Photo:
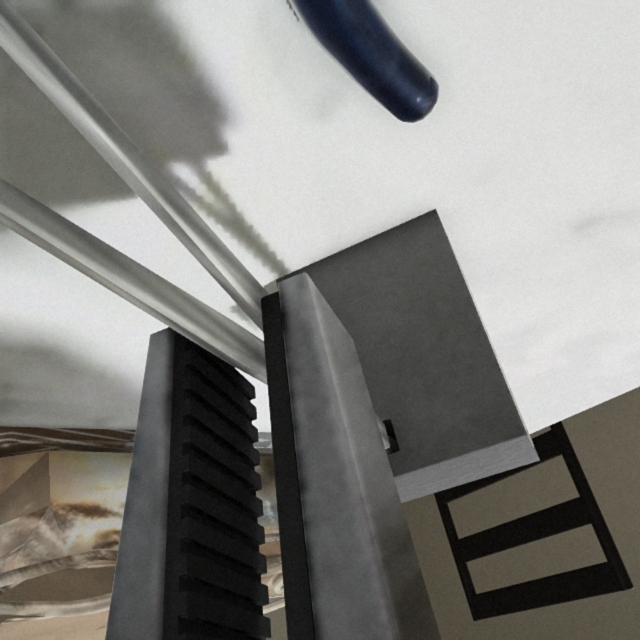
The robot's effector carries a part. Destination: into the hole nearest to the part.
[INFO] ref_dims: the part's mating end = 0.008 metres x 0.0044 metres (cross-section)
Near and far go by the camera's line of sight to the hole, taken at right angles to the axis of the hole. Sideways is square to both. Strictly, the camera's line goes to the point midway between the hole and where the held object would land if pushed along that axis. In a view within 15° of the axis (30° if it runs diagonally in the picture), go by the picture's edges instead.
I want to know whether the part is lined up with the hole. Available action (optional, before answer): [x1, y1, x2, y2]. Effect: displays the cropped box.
[330, 390, 430, 490]
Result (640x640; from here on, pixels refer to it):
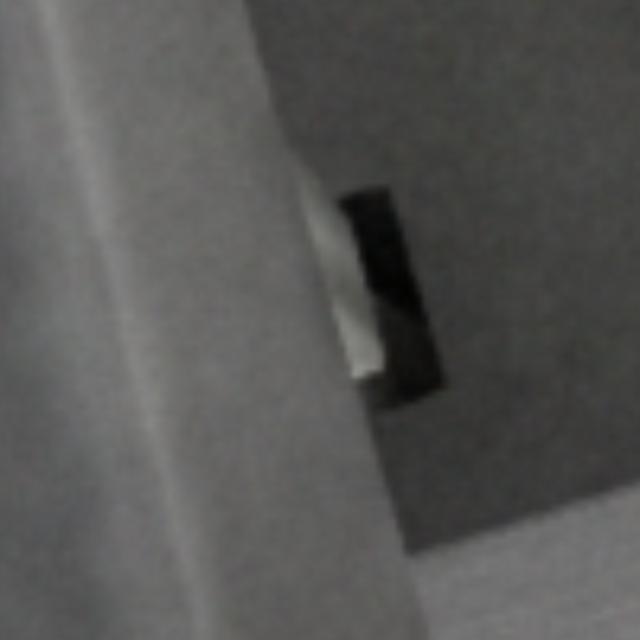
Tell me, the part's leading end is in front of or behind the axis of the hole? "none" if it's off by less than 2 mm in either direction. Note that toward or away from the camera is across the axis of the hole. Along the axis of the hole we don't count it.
none
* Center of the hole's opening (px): [356, 304]
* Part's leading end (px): [338, 305]
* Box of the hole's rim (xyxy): [267, 180, 448, 431]
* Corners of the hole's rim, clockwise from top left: [267, 222], [387, 180], [448, 390], [325, 431]
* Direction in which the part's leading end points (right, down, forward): [0.41, 0.42, 0.81]
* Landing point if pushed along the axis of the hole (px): [355, 315]
